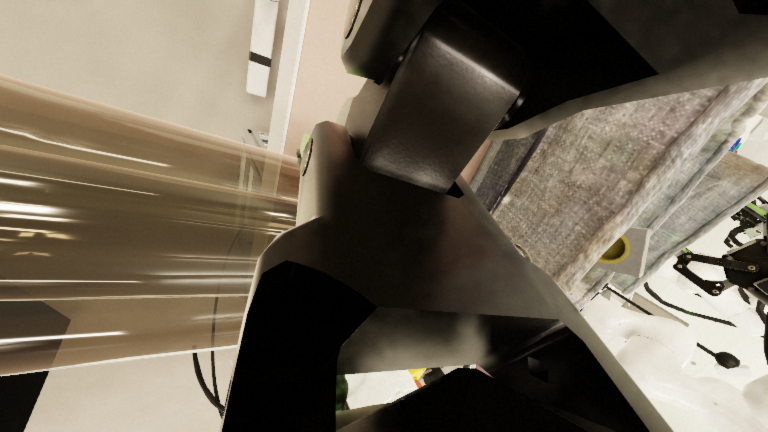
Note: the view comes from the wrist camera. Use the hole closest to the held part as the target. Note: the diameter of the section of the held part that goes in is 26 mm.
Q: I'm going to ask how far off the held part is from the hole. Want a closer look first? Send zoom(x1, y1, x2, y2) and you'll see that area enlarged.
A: zoom(440, 180, 650, 390)
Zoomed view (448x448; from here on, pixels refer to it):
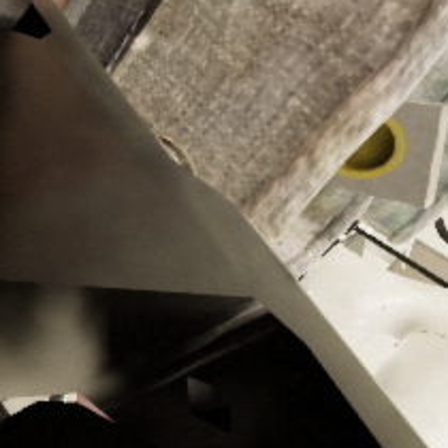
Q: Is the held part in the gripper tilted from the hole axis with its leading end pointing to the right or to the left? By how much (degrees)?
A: Hard to tell from this view: somewhere between 12 degrees left and 16 degrees right. A closer look or another angle would help.
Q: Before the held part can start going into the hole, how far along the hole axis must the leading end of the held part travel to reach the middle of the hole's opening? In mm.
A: Can't tell exactly at this size: about 159 to 194 mm. A closer look would help.
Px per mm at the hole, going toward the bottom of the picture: 2.1
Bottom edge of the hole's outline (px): (352, 171)
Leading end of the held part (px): (151, 181)
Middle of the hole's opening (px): (354, 140)
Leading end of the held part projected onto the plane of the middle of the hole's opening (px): (358, 126)
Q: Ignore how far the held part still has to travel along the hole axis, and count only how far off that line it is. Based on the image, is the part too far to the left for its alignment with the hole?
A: No
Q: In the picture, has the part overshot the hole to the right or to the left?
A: It has overshot to the right.
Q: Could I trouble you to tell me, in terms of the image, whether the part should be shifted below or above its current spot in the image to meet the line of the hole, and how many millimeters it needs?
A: Below, 7 mm
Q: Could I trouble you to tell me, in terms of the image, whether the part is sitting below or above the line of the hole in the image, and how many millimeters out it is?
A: Above, 7 mm
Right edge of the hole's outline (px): (395, 145)
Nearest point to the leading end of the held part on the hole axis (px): (146, 206)
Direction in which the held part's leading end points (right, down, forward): [0.81, 0.16, 0.56]
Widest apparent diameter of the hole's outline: 79 px
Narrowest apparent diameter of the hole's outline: 60 px
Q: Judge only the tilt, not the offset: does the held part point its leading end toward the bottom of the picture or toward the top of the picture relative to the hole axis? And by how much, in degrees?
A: Hard to tell from this view: probably between 3 degrees down and 31 degrees down. A closer look or another angle would help.
